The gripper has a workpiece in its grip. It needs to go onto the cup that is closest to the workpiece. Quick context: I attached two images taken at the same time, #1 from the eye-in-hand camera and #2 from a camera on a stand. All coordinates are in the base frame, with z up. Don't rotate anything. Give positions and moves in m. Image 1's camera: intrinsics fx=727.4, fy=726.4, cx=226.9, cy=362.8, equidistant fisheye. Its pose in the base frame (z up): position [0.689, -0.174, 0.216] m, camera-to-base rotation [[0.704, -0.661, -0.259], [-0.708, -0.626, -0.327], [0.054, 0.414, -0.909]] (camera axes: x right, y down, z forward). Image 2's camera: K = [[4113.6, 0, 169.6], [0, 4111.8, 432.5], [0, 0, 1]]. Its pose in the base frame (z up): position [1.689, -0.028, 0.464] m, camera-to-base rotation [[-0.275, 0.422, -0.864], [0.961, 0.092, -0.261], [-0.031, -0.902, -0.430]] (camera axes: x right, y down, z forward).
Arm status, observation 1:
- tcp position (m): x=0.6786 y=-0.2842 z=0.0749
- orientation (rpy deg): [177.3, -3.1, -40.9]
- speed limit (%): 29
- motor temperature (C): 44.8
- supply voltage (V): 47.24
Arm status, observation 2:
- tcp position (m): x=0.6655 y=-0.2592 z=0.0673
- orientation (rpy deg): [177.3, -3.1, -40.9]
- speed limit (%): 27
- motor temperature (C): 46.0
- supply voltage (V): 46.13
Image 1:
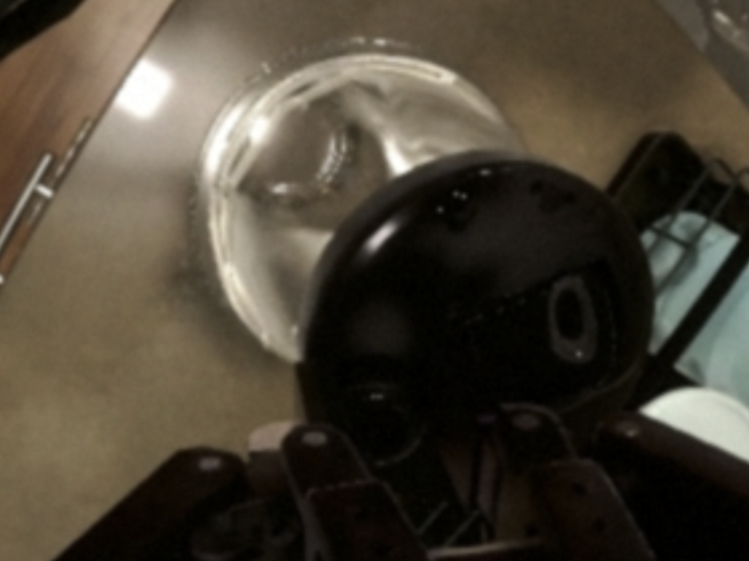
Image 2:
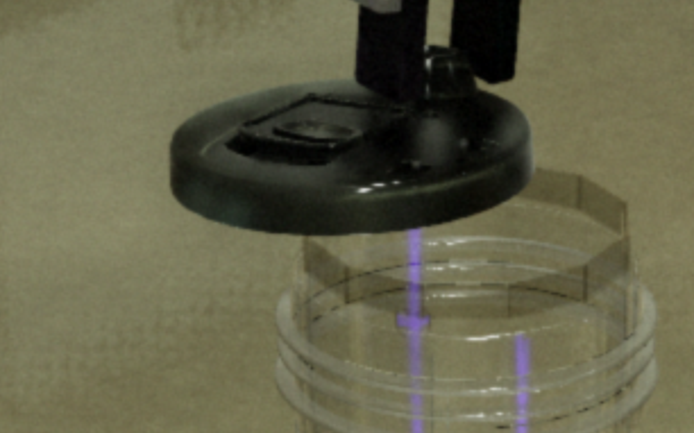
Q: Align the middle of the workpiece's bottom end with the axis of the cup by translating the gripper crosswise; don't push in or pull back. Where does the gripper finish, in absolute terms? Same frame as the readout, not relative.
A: x=0.6653 y=-0.2281 z=0.0673
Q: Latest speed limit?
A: 27%
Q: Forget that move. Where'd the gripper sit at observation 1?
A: x=0.6786 y=-0.2842 z=0.0749
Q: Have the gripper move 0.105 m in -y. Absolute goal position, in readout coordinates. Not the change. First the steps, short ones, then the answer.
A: Now at x=0.6655 y=-0.2592 z=0.0673
Move by x=0.0000 y=-0.1050 z=0.0000
x: 0.6655 + 0.0000 = 0.6655
y: -0.2592 - 0.1050 = -0.3642
z: 0.0673 + 0.0000 = 0.0673
Answer: x=0.6655 y=-0.3642 z=0.0673
